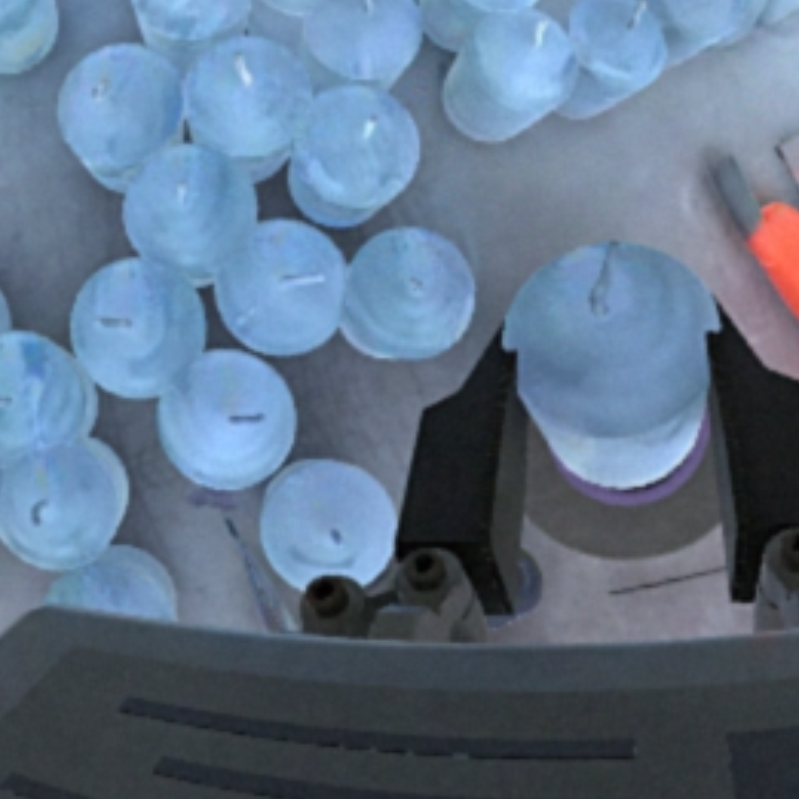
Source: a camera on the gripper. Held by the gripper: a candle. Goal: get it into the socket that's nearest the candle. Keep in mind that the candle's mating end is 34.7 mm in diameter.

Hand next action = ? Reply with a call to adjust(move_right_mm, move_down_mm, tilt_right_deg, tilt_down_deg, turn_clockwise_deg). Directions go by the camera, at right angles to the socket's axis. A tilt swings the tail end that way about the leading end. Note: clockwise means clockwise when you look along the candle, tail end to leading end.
adjust(-0.5, -2.6, 0, 14, 0)
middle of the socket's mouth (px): (627, 423)
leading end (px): (623, 417)
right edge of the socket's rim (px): (696, 420)
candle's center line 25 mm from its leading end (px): (616, 369)
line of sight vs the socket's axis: 7°
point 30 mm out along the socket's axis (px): (621, 408)

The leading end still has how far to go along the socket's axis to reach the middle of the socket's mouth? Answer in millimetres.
Unclear when looking along the axis: roughly 23 to 45 mm. A look from the side would help.
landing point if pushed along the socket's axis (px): (629, 433)
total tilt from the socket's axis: 14°
